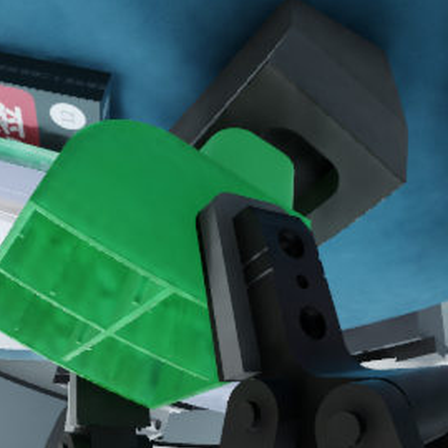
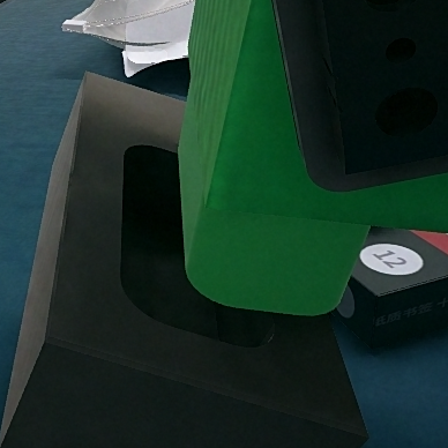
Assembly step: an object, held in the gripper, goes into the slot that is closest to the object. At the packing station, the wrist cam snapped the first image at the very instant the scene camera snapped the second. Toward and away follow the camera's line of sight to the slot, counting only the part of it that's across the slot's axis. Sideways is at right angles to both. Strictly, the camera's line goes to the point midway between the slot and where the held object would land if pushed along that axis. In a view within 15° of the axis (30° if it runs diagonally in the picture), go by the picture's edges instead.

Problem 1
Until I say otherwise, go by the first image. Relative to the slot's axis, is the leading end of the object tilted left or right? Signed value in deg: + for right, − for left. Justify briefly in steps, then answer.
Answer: Leading end at (210, 199)
50 mm back along its center line: (174, 334)
If it were straight, that would be at (132, 311)
The difference has a component of 48.2 px right
At about 4.06 px/mm, that's 48.2 / 4.06 = 11.9 mm
Its tail end leans asin(11.9 / 50) = 14° that way, so its leading end points left
=> -14
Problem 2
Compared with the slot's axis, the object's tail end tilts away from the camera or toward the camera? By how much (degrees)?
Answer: away, 1°
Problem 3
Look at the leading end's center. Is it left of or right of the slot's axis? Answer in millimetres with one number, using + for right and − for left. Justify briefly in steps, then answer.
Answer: Leading end at (210, 199), slot at (253, 203)
Gap along the axis ≈ 4.7 mm
Pushed straight in, it lands at (216, 190)
Its miss has a component of 38.5 px left
Scale that way ≈ 3.08 px/mm
Offset = 38.5 / 3.08 = 12.5 mm
=> -12.5
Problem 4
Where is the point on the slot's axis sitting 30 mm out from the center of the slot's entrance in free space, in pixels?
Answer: (218, 266)
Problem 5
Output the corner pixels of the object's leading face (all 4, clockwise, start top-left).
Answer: (229, 116), (306, 167), (195, 259), (130, 222)
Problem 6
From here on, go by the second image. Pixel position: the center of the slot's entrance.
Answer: (189, 228)
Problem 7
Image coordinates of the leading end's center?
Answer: (248, 210)
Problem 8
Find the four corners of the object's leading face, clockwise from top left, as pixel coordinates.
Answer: (176, 132), (293, 143), (351, 323), (187, 303)
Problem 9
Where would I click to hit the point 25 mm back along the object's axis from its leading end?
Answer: (276, 105)
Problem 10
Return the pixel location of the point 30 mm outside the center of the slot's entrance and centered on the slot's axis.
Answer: (255, 103)
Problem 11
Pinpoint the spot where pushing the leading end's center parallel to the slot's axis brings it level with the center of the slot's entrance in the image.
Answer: (238, 227)
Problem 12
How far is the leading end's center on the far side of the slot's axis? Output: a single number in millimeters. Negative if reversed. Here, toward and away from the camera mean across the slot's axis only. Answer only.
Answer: +9.6
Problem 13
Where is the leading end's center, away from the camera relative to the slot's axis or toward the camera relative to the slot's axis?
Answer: away
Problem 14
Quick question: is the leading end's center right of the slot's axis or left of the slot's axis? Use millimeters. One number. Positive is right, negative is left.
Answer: +8.5
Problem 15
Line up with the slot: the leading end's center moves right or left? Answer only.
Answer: left
